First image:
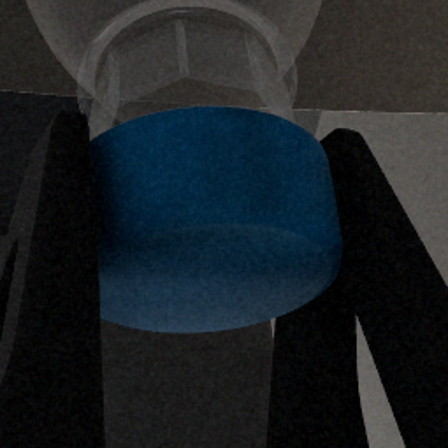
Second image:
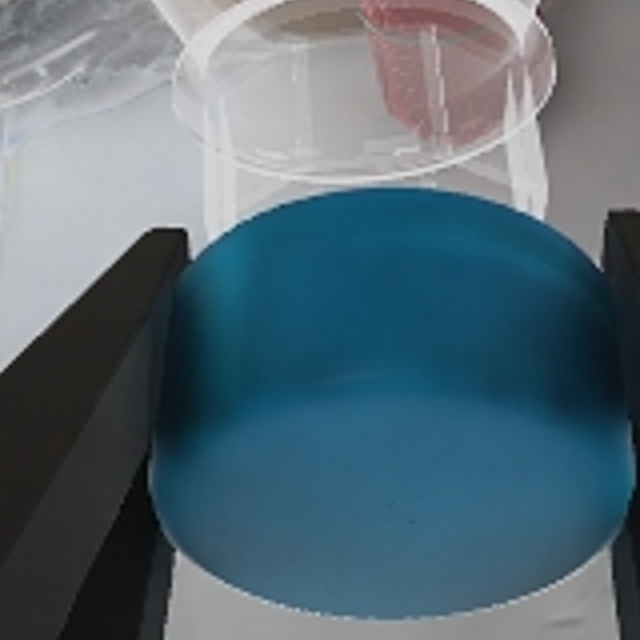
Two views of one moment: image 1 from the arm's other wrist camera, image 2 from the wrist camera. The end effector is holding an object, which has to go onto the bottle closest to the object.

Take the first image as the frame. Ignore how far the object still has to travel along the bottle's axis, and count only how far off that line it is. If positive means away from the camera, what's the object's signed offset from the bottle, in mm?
-0.8 mm

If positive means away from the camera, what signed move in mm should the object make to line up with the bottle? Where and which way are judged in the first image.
+0.8 mm

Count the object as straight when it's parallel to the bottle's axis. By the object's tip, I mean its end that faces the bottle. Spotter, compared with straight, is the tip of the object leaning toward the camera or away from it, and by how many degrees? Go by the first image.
Toward the camera, 13°
